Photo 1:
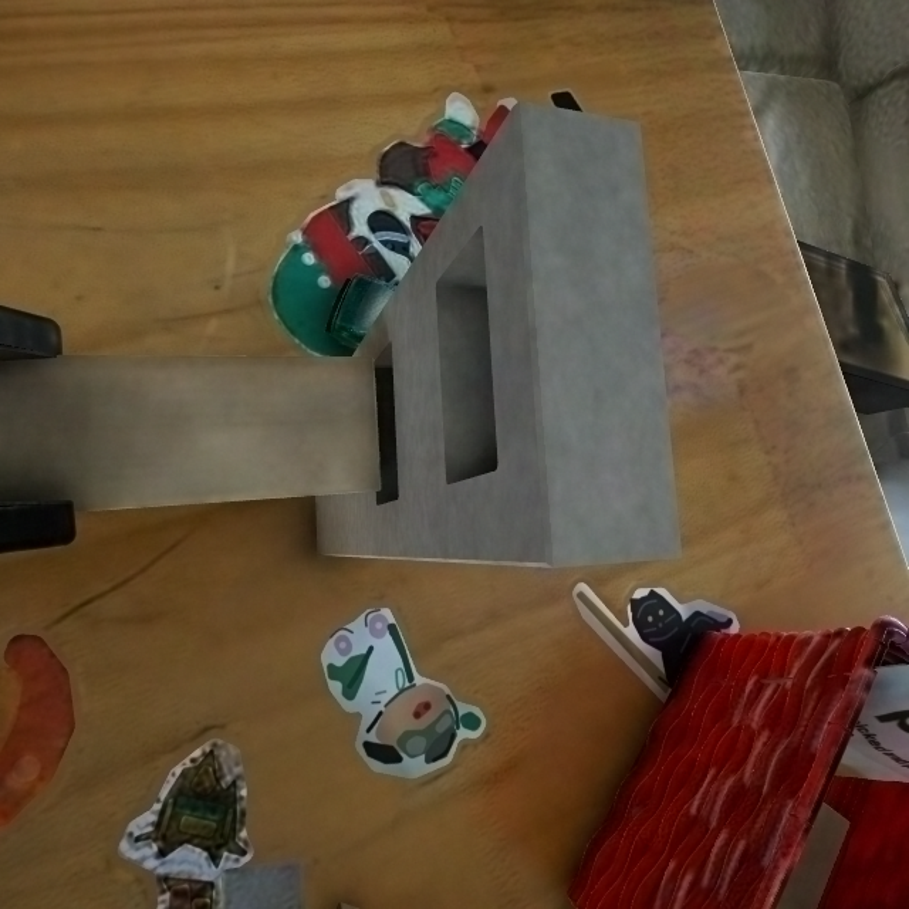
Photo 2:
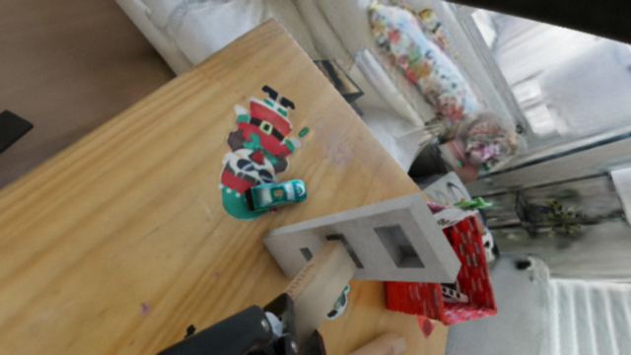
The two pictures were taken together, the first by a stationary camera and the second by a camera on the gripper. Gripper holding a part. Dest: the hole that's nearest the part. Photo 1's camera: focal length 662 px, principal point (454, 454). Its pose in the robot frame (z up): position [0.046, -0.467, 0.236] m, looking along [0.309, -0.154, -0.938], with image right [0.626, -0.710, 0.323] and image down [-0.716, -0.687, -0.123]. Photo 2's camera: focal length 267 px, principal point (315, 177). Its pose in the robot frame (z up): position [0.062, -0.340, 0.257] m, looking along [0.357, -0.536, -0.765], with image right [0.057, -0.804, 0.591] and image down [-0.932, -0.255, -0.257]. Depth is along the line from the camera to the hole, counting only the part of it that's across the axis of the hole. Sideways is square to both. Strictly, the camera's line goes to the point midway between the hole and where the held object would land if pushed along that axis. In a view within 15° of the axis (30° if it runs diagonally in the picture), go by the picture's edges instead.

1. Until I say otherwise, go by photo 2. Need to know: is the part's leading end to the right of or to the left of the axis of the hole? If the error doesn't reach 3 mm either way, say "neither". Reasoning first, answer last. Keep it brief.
Leading end at (341, 254), hole at (344, 251)
Gap along the axis ≈ 2.9 mm
Pushed straight in, it lands at (344, 251)
Its miss has a component of 0.2 px to the left
Scale that way ≈ 1.44 px/mm
Offset = 0.2 / 1.44 = 0.1 mm
=> neither

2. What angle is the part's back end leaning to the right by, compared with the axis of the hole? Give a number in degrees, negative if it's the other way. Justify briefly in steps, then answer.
Leading end at (341, 254)
50 mm back along its center line: (298, 312)
If it were straight, that would be at (295, 309)
The difference has a component of 4.5 px to the right
At about 1.77 px/mm, that's 4.5 / 1.77 = 2.5 mm
Its back end leans asin(2.5 / 50) = 3° that way, so its leading end points to the left
=> 3

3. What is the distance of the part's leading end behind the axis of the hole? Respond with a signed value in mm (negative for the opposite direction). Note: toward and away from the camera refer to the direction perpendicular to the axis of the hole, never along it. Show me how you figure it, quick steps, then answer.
Photo 2: leading end at (341, 254), hole at (344, 251)
Photo 1: leading end at (369, 426), hole at (383, 427)
Let g be the gap along the axis, d the offset away from photo 2's camera, and s the offset to the right in photo 2
s ≈ -0.1 mm
In photo 2 it looks 2.4 mm out along the axis: 0.84 g + 0.54 d = 2.4
In photo 1 it looks -0.1 mm across the axis (down is positive): 0.61 d + 0.79 s = -0.1
Solving: g = 2.9 mm, d = 0.0 mm
=> 0.0

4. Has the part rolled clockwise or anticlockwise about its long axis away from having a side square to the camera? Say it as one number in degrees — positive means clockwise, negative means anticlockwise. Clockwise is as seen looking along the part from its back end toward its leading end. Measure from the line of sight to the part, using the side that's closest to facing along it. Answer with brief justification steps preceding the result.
Across its leading end, its midline runs from (333, 239) to (350, 267)
Square to the camera, that would run from (327, 242) to (356, 265)
So it's rolled about 35° clockwise
=> 35

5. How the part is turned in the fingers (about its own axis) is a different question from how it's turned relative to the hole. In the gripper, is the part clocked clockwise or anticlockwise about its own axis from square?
Clockwise

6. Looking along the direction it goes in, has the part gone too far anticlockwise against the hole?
No

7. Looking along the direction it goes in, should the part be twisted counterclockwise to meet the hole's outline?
Yes.
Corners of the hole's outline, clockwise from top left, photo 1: (391, 339), (398, 499), (376, 505), (370, 365)
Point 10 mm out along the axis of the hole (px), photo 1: (332, 427)
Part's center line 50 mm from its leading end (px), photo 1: (81, 435)
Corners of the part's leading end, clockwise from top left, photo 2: (326, 240), (340, 239), (357, 268), (342, 267)
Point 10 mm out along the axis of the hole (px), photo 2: (336, 260)
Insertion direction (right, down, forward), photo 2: [0.61, -0.47, 0.63]
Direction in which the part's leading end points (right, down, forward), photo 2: [0.57, -0.50, 0.65]
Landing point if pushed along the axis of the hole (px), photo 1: (383, 426)

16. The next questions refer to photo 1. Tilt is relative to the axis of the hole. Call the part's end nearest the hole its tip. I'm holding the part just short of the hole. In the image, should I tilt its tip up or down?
Down
